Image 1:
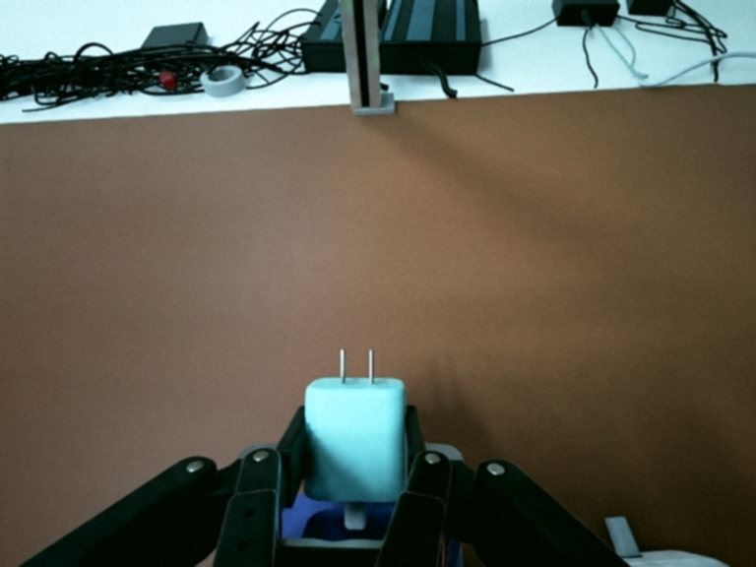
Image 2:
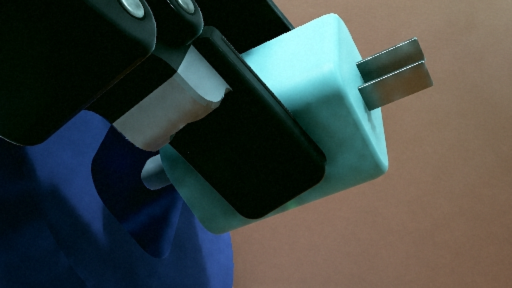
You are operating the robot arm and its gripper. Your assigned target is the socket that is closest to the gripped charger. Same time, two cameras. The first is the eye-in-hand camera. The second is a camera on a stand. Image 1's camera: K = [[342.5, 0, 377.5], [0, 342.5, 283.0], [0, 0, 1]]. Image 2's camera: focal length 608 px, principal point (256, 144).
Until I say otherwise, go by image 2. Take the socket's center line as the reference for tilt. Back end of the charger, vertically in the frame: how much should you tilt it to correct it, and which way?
4°, up
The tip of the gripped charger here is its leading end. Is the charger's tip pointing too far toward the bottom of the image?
No
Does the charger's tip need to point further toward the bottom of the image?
Yes
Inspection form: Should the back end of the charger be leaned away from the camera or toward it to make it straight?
The back end should be leaned 3° away from the camera.
